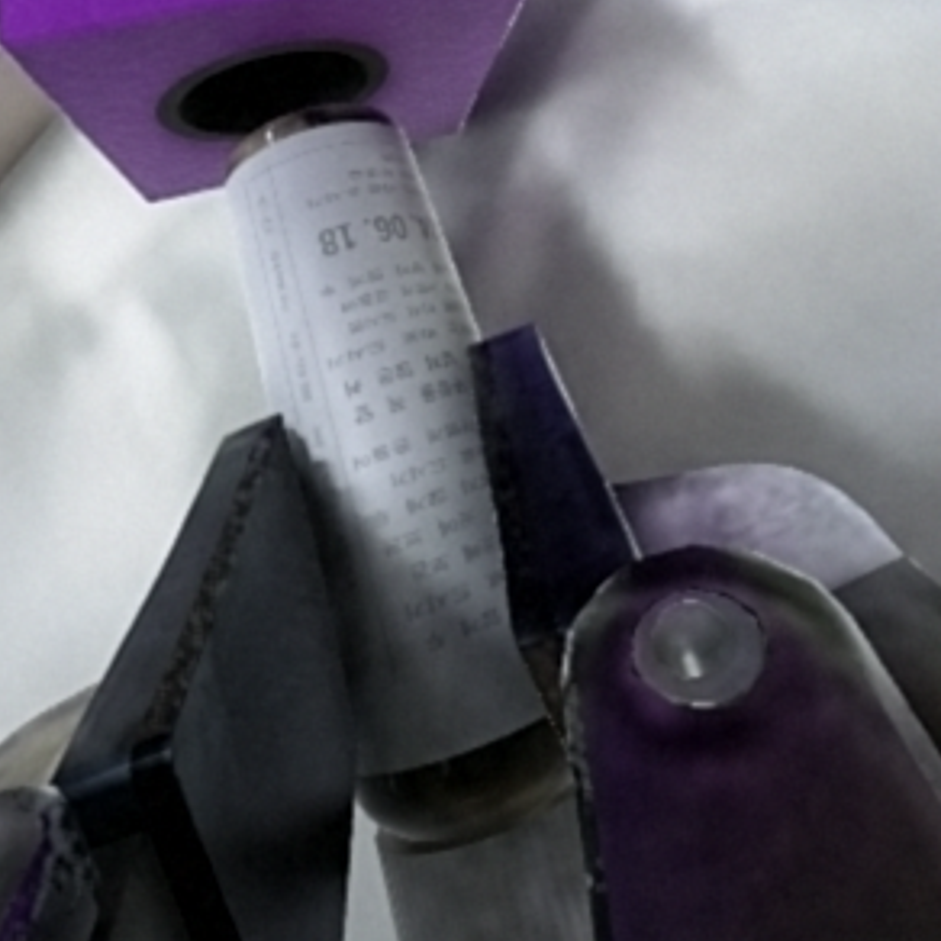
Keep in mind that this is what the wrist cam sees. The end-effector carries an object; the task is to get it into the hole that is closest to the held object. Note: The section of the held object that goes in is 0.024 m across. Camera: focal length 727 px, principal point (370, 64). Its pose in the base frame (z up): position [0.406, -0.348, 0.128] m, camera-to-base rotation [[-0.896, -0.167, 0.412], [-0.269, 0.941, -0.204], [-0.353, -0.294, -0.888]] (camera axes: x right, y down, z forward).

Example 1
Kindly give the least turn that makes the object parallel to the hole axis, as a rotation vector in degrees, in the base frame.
[-6, -4, -6]

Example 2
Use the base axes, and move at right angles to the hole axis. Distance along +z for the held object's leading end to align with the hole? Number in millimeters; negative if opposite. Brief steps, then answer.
Move right ≈ -3.0 mm, along [-0.78, -0.49, -0.38]
Move to the far side ≈ -1.5 mm, along [0.33, 0.20, -0.92]
z: -3.0 × -0.38 + -1.5 × -0.92 = 2.5 mm
Final answer: 2.5

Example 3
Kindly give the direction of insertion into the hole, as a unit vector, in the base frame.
[0.53, -0.85, 0.00]

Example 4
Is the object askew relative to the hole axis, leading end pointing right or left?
left

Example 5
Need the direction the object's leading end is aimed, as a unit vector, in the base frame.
[0.61, -0.78, -0.13]

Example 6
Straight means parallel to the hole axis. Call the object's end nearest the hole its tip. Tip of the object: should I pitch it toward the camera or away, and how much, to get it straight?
Toward, 9°

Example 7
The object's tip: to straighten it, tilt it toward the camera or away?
Toward, by 9°.

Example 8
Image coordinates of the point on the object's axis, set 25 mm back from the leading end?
(367, 340)

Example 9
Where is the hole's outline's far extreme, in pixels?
(284, 127)

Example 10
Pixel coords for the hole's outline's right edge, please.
(369, 75)

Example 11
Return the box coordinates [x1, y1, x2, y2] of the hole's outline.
[179, 50, 368, 134]

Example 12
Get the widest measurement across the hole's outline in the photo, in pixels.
194

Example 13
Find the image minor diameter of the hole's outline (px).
73

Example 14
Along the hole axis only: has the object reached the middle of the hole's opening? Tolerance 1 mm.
no

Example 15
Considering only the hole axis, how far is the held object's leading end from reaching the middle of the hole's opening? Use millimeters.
7.6 mm

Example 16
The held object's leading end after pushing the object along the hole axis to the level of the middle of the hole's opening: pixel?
(299, 95)
